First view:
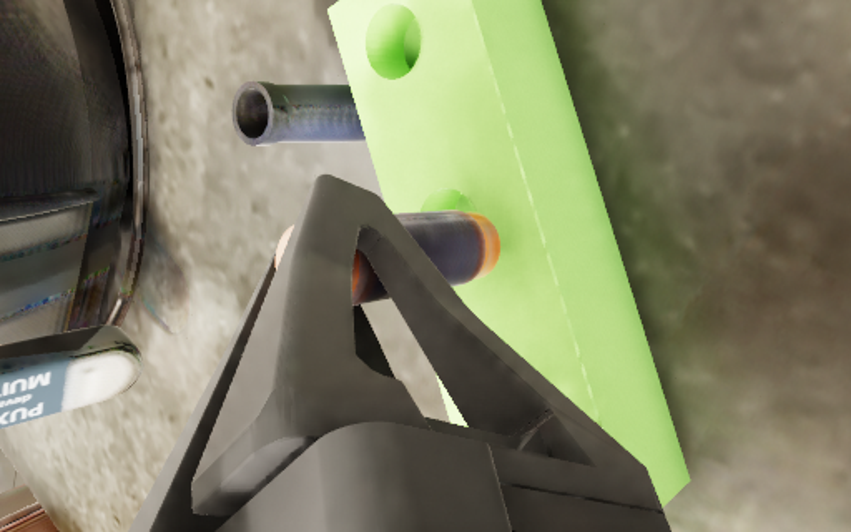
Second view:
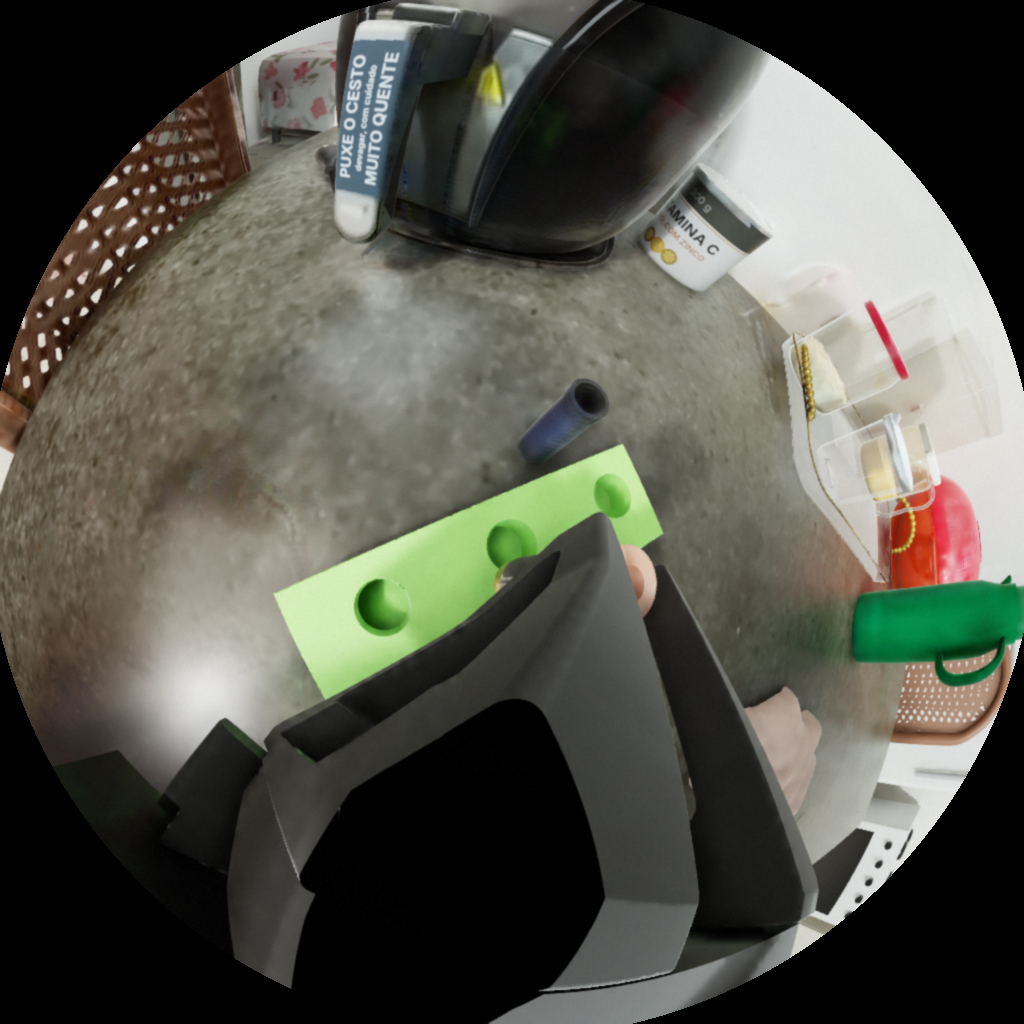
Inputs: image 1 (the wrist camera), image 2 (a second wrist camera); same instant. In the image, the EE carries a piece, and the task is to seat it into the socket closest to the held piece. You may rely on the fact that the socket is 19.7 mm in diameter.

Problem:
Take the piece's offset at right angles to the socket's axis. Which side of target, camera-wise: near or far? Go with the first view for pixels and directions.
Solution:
Near.
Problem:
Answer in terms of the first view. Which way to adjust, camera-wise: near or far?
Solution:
Far.
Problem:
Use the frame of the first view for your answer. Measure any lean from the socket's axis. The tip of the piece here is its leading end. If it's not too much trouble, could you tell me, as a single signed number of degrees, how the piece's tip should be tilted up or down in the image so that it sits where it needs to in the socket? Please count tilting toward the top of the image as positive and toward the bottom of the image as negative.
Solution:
+3°
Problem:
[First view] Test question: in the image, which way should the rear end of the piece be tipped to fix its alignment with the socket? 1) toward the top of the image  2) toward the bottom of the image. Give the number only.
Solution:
2
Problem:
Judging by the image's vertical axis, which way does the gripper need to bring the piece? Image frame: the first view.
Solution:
Up
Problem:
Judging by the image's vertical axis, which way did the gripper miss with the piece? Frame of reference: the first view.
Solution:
Down
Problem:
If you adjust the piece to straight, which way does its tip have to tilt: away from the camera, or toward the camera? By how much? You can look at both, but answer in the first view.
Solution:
Toward the camera, 2 degrees
